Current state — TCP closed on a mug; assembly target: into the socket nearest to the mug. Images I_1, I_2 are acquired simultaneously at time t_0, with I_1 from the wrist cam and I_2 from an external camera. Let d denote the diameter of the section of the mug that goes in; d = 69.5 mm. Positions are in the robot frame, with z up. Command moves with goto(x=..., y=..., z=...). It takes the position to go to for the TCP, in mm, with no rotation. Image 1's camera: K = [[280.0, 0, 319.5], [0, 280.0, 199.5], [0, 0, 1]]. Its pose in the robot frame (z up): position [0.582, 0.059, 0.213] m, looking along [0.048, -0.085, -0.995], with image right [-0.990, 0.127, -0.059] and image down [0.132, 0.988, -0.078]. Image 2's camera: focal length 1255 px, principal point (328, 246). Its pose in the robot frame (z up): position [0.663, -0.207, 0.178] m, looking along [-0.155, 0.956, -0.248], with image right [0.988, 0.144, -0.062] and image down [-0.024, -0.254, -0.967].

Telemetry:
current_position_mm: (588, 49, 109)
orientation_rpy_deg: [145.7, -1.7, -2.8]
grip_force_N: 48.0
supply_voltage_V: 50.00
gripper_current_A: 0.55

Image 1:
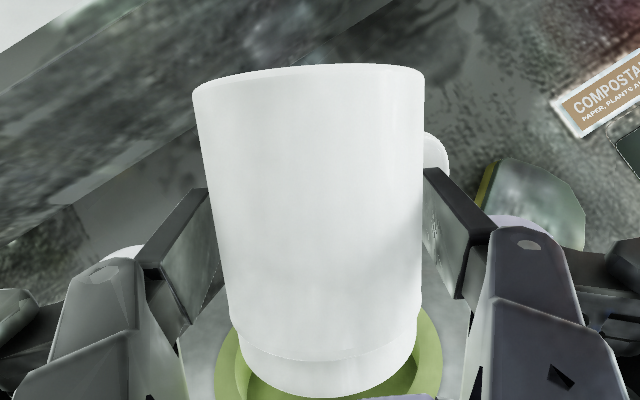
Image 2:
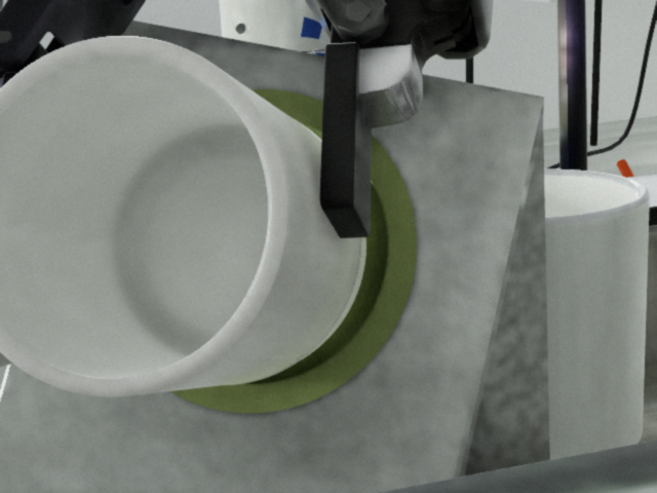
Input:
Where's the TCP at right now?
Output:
(588, 49, 109)

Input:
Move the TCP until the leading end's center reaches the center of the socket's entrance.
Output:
goto(x=590, y=55, z=107)
